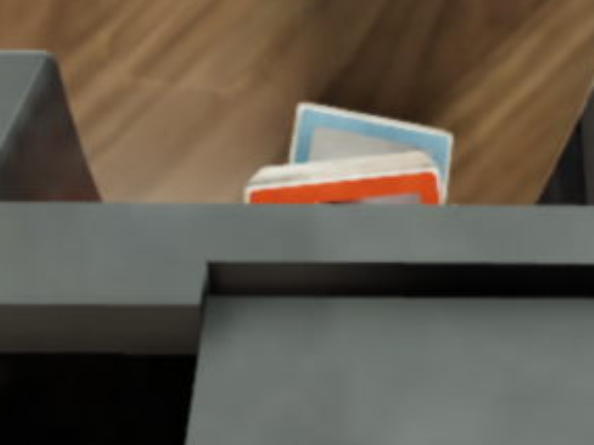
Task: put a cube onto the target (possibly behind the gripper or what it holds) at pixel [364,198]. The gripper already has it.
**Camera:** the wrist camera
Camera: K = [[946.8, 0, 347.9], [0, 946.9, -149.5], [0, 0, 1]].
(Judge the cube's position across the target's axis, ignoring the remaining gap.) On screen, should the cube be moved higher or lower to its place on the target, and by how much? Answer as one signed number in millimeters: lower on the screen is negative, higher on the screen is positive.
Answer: +7.2 mm
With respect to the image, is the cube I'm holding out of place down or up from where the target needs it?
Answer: down
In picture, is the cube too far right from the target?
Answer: No
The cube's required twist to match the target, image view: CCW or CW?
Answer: CW
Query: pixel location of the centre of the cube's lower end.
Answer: (350, 247)
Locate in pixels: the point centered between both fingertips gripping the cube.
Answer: (348, 226)
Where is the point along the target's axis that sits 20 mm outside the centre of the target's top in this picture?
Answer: (365, 216)
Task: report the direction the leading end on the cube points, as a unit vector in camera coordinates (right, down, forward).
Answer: [0.00, 0.19, 0.98]
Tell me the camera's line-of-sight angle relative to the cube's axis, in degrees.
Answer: 12°
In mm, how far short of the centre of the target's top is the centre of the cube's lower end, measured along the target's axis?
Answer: Can't tell exactly from nearly end-on: about 0 to 18 mm. A side view would help.
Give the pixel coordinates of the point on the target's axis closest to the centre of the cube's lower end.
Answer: (365, 204)
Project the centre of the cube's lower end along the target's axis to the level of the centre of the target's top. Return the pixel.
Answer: (351, 240)
